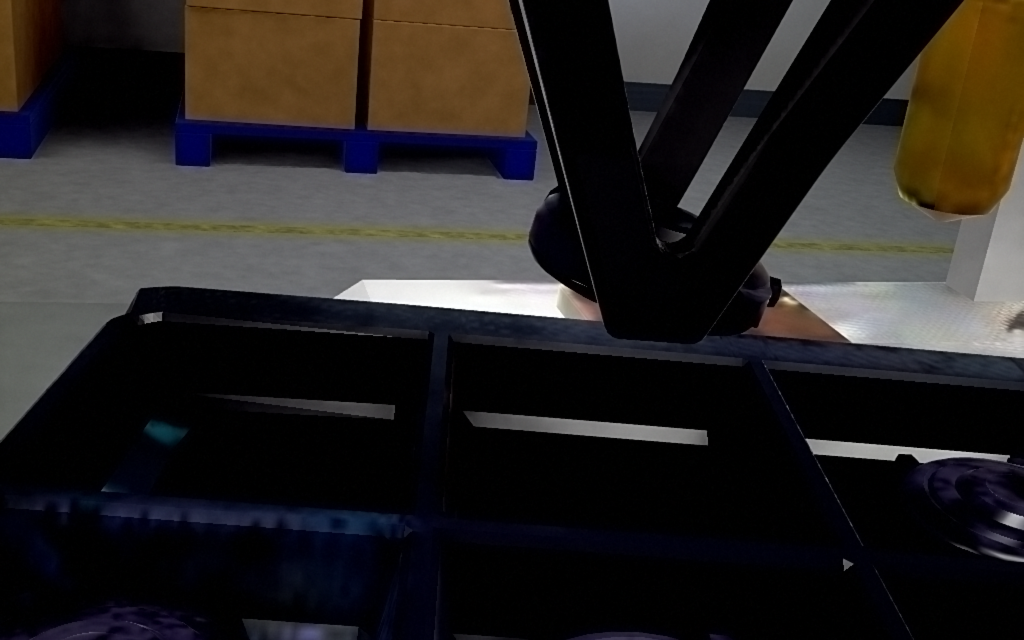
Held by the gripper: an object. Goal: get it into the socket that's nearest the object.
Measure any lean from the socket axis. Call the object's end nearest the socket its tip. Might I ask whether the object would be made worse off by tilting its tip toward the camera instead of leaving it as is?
Yes
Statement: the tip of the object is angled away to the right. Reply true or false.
false
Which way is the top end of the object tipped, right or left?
It's tipped right.
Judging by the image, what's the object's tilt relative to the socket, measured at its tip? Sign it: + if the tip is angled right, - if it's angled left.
-11°
